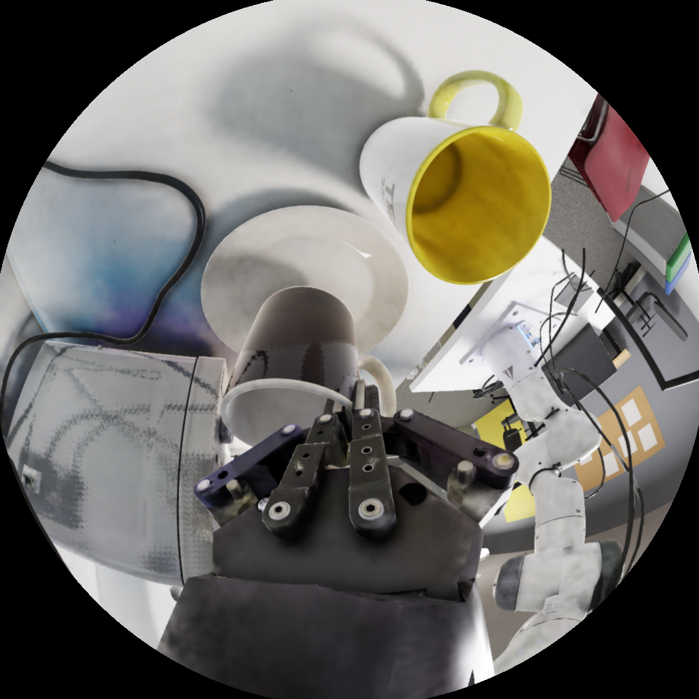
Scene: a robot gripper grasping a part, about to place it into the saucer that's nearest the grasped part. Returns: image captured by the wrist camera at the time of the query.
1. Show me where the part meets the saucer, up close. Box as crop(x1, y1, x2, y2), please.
crop(40, 90, 420, 470)
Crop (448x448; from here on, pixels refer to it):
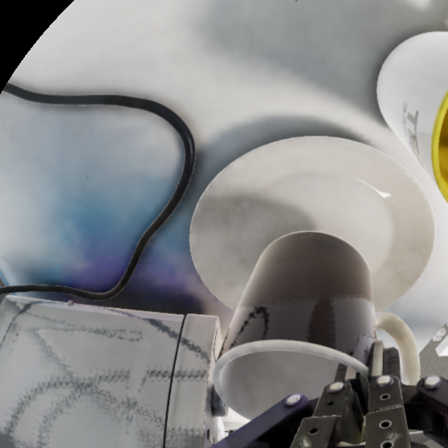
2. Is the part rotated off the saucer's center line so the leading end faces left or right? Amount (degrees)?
8° right
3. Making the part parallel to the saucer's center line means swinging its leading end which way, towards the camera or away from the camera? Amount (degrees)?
10° towards
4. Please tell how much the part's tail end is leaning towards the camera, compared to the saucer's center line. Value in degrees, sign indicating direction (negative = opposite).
10
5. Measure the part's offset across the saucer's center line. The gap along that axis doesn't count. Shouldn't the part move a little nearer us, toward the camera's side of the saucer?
Yes
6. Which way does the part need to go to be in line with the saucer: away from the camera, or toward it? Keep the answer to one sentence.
It needs to go toward the camera.
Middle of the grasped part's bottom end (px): [313, 280]
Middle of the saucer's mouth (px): [313, 259]
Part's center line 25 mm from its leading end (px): [309, 302]
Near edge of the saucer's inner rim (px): [311, 140]
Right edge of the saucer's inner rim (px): [429, 255]
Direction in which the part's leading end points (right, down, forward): [-0.03, -0.66, 0.75]
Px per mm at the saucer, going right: 1.3
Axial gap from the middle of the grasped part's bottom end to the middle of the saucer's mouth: 11.9 mm
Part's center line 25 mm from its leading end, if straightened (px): [314, 306]
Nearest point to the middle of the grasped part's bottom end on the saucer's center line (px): [314, 270]
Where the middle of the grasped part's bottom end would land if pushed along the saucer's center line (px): [312, 269]
